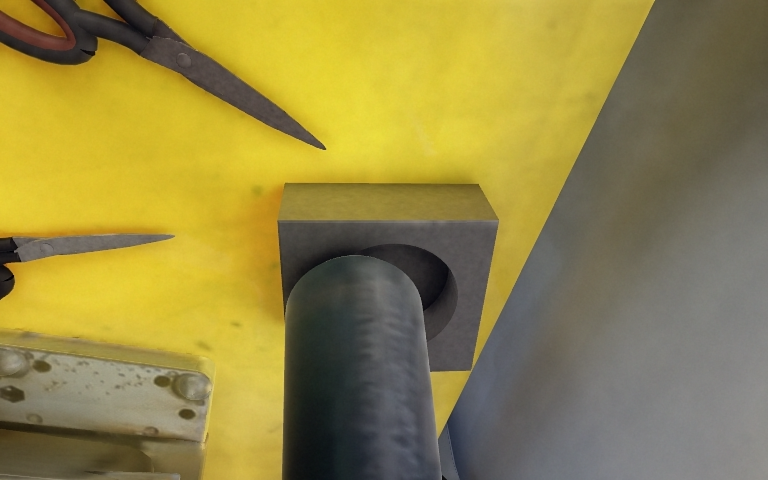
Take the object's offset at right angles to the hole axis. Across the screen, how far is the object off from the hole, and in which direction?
20.0 mm to the left

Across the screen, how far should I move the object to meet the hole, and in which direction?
20.0 mm to the right

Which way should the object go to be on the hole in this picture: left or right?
right

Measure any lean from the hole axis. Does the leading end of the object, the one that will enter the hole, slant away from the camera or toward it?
away

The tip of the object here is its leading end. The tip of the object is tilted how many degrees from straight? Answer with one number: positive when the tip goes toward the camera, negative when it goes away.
-5°
